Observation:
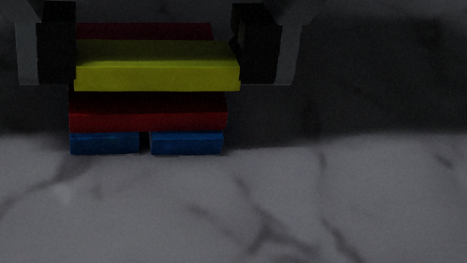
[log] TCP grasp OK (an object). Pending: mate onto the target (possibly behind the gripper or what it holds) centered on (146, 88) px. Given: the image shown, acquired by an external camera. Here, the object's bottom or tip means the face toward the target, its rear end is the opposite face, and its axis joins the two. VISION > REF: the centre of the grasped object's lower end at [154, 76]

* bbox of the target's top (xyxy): [67, 63, 230, 116]
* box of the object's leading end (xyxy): [73, 62, 240, 91]
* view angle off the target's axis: 46°
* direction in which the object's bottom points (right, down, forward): [-0.04, 0.86, 0.50]
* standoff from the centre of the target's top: 5.0 mm
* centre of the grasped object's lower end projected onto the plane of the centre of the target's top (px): [153, 89]

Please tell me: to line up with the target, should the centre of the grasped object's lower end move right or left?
left

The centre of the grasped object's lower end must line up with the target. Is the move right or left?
left

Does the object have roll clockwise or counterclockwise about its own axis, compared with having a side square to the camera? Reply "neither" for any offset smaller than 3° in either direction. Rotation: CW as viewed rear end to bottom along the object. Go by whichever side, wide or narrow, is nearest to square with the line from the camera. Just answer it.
counterclockwise

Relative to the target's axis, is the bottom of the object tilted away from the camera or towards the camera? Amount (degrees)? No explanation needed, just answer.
19° towards
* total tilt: 20°
